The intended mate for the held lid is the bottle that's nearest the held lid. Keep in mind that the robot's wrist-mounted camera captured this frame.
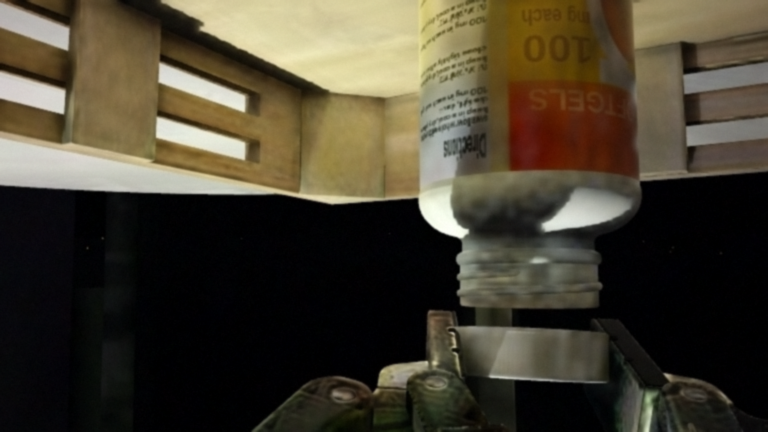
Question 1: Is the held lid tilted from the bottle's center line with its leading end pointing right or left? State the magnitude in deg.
right, 1°
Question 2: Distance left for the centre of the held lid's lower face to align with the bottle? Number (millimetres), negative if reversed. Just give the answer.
-0.5
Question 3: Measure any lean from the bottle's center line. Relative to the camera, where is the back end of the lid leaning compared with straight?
Toward the camera
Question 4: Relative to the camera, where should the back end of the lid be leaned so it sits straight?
Away from the camera
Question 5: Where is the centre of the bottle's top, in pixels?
x=528, y=305
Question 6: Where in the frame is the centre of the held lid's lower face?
x=526, y=331
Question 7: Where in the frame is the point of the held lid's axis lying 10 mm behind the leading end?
x=526, y=371
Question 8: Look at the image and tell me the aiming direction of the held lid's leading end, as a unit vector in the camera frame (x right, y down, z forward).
[0.05, -0.98, 0.21]
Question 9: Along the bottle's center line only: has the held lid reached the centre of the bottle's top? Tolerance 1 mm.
no
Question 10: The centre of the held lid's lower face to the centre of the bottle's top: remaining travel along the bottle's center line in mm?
6.4 mm
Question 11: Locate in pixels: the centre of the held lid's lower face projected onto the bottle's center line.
x=528, y=331
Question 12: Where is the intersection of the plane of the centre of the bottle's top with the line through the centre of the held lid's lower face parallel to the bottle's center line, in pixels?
x=526, y=305
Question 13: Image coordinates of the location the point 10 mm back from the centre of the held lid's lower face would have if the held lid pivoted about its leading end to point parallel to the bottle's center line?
x=527, y=371
